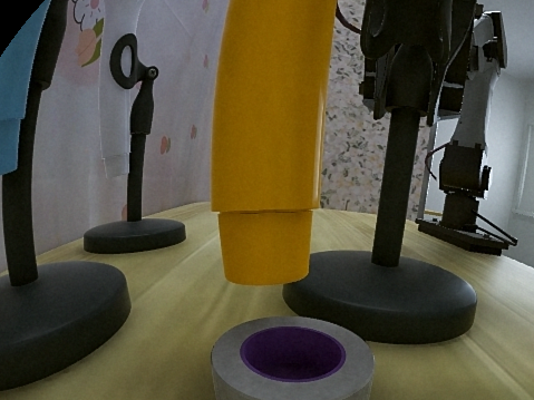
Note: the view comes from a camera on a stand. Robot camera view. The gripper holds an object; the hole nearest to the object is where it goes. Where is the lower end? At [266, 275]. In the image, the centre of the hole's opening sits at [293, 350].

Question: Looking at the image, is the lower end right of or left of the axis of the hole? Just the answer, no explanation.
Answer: left
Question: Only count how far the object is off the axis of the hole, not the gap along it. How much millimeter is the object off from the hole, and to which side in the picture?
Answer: 8.1 mm to the left
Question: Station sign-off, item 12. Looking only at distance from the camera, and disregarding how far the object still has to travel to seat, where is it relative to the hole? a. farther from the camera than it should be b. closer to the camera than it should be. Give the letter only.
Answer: a
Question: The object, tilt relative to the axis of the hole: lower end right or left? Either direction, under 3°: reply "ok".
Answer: right
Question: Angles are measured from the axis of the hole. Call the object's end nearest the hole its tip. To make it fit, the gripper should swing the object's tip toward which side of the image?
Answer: Left
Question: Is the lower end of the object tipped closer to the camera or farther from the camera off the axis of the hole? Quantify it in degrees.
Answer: closer, 4°
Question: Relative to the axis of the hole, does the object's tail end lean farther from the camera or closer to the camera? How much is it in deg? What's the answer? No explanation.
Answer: farther, 4°
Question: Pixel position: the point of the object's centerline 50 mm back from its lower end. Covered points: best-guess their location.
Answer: [270, 101]
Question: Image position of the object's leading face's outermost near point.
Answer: [263, 286]
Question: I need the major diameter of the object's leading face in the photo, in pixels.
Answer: 84 px
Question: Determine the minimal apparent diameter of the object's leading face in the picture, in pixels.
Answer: 20 px
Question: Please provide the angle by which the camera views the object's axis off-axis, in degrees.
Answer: 77°
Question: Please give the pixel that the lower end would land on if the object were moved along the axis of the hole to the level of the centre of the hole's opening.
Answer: [265, 327]
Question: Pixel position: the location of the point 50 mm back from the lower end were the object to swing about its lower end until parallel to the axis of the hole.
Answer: [284, 98]
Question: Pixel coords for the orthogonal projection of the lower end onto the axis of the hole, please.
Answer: [295, 292]
